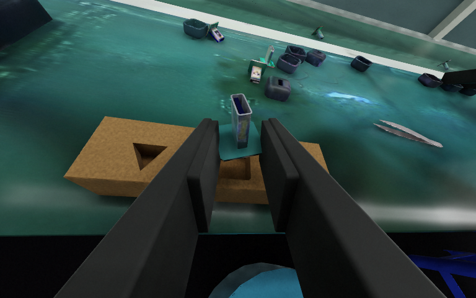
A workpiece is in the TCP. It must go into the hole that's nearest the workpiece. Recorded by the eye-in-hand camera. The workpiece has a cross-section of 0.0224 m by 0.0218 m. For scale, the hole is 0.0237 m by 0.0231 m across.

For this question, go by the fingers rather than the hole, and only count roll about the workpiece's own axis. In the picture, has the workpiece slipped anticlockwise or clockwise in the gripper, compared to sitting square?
anticlockwise

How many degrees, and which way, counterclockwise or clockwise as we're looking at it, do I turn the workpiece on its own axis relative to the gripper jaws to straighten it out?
13.8 degrees clockwise

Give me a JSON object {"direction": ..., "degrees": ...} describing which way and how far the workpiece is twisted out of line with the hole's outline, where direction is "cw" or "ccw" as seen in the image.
{"direction": "ccw", "degrees": 14.0}

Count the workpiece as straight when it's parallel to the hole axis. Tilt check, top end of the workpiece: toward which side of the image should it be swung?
Right
